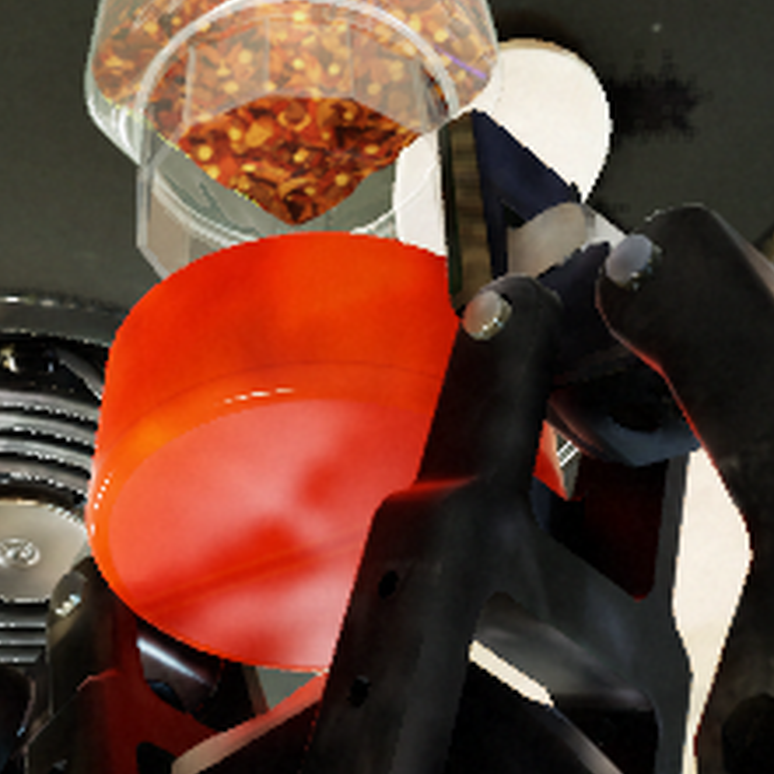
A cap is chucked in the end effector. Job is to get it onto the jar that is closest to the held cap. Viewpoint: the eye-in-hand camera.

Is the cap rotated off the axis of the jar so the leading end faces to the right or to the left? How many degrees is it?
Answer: right, 1°
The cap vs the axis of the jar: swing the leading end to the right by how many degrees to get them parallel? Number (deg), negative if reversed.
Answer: -1
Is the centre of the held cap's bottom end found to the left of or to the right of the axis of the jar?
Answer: right
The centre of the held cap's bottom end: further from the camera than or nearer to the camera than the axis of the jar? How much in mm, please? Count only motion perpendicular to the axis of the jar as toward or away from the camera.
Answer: further, 0.2 mm
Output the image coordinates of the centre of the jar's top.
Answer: (299,219)
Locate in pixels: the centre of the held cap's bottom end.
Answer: (323,392)
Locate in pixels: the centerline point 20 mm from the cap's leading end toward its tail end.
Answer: (326,529)
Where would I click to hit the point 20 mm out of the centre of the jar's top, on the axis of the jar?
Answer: (302,318)
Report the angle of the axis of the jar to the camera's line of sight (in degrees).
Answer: 42°
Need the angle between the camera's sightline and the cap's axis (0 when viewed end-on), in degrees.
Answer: 50°
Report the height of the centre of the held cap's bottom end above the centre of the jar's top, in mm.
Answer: 32.9 mm
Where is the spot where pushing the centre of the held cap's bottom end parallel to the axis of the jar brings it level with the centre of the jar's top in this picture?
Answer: (315,220)
